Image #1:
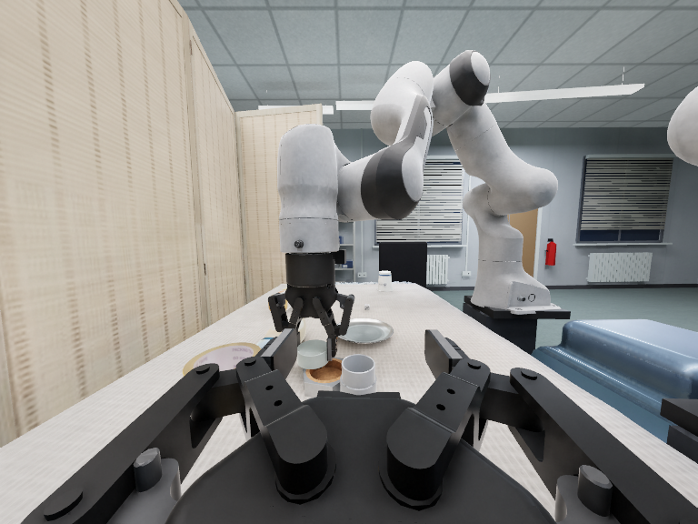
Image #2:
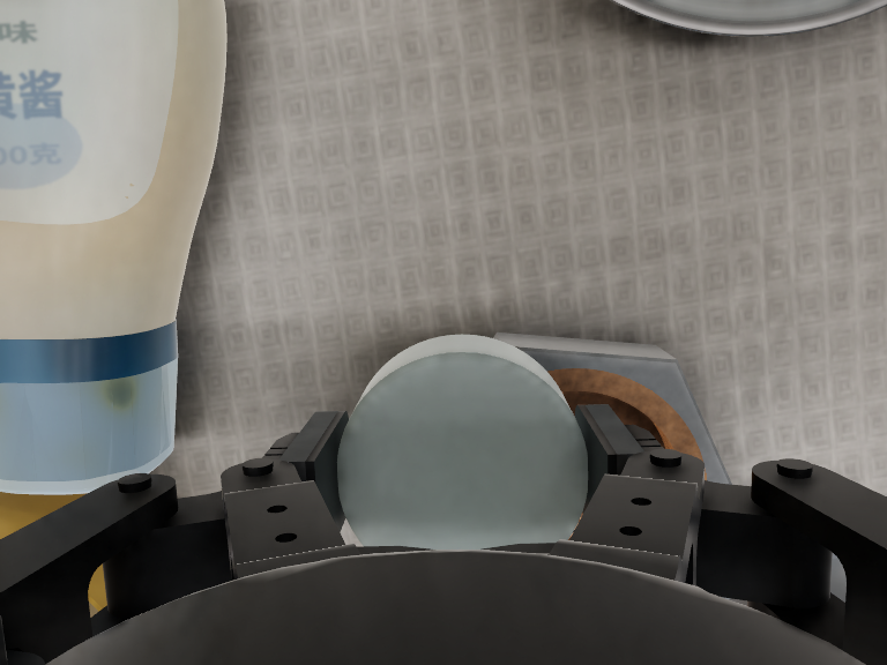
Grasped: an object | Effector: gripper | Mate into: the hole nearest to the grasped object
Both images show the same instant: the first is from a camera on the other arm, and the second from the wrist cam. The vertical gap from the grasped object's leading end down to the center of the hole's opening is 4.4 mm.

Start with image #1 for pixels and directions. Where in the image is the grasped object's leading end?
(313, 359)
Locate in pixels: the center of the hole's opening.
(326, 369)
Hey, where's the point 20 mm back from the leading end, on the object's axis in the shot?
(313, 348)
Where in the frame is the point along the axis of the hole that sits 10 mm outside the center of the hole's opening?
(326, 363)
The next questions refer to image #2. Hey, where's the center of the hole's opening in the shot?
(573, 498)
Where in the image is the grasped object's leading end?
(462, 443)
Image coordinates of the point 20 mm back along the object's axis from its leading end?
(462, 474)
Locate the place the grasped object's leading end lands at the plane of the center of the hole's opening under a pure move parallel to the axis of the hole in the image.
(462, 437)
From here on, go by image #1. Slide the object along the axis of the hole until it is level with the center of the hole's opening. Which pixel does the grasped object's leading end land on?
(313, 362)
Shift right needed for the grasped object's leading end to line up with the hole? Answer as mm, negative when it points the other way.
20.7
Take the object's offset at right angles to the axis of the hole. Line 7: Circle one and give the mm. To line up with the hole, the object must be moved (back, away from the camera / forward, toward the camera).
Forward, toward the camera, 22.5 mm
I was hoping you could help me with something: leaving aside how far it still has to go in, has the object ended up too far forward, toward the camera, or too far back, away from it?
back
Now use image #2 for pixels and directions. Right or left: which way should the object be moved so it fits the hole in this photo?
right
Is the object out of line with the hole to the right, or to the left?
left
